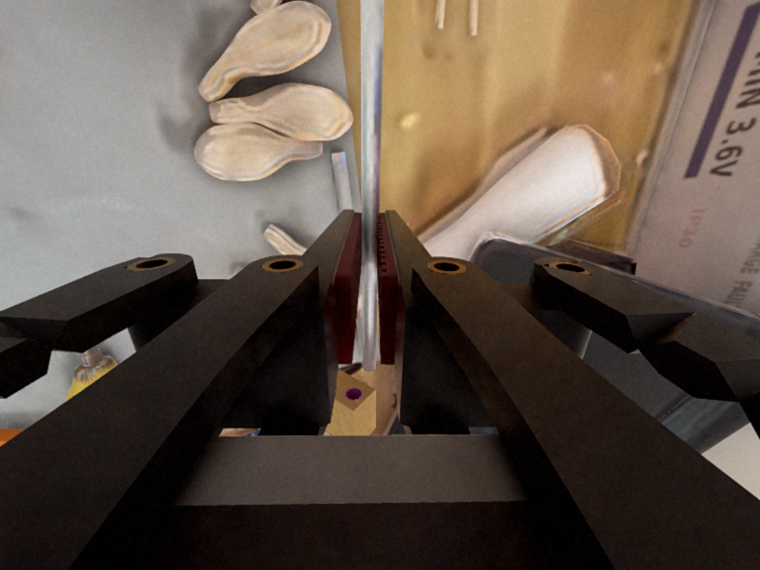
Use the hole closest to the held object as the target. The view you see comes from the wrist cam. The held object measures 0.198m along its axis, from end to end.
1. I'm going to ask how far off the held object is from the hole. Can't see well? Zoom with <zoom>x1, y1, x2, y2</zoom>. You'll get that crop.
<zoom>300, 320, 410, 430</zoom>
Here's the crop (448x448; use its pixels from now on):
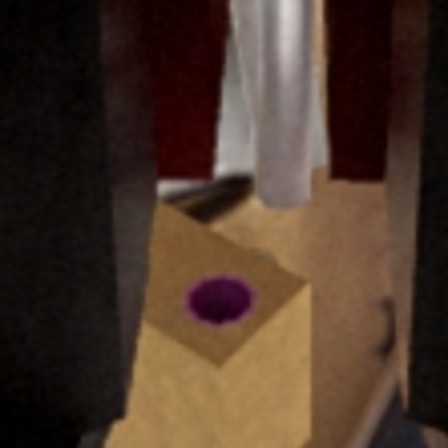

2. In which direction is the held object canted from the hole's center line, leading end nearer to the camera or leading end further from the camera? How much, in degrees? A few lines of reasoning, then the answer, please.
If it were straight, the held object would be seen about 51° from end-on
It's seen about 47° from end-on
Its tail end leans 51 - 47 = 4° nearer to the camera, so its leading end points further from the camera
So: Further, 4°

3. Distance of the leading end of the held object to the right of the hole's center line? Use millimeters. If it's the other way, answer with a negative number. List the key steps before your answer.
Leading end at (283,192), hole at (220,300)
Gap along the axis ≈ 17.6 mm
Pushed straight in, it lands at (284,298)
Its miss has a component of 64.0 px to the right
Scale that way ≈ 7.69 px/mm
Offset = 64.0 / 7.69 = 8.3 mm
So: 8.3
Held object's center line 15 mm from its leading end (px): (284,97)
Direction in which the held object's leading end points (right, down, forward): [-0.02, 0.89, 0.46]
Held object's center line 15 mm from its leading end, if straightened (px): (282,92)
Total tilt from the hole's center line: 3°
